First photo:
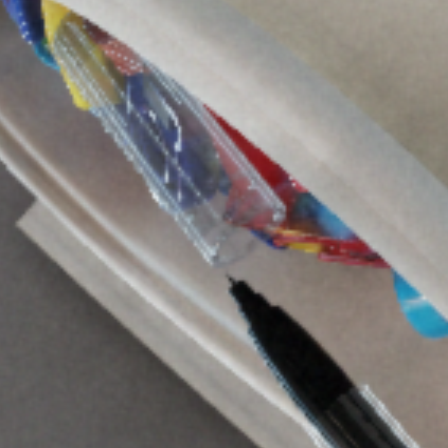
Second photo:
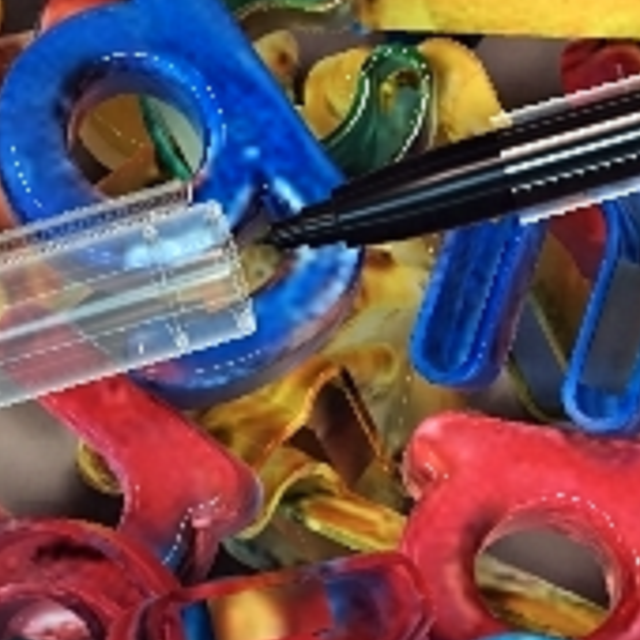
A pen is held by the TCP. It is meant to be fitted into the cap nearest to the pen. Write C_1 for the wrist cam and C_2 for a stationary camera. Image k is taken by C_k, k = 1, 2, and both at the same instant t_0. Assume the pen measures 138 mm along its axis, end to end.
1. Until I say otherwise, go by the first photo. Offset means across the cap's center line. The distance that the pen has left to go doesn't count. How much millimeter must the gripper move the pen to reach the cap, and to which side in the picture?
4.4 mm to the right

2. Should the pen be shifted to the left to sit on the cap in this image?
No

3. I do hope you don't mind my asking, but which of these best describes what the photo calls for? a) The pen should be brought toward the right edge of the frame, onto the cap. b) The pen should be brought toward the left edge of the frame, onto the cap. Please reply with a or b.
a
